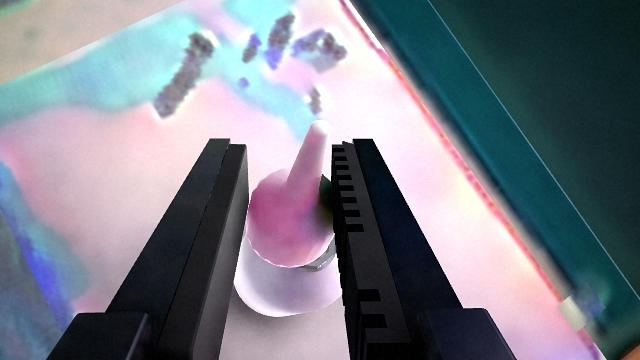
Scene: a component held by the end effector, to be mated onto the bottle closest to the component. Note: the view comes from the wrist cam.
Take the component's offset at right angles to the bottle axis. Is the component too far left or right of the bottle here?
left
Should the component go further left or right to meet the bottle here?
right
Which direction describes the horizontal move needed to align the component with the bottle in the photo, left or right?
Right
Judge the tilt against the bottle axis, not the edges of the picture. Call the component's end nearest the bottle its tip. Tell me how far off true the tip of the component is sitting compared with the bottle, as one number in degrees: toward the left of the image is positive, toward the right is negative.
3°
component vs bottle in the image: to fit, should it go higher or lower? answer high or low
high
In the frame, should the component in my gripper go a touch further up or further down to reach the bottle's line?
up
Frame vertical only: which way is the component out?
Toward the bottom
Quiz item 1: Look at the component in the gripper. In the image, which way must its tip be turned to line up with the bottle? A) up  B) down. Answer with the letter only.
A
